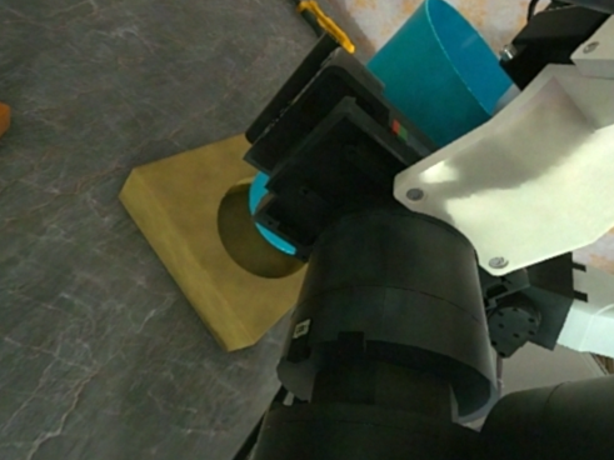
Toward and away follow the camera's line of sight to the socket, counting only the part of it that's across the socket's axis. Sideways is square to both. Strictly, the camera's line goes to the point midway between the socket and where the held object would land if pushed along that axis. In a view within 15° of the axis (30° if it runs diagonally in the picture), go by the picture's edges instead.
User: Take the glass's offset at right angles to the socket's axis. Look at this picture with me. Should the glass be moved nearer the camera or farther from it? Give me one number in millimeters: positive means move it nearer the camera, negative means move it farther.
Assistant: +21.2 mm
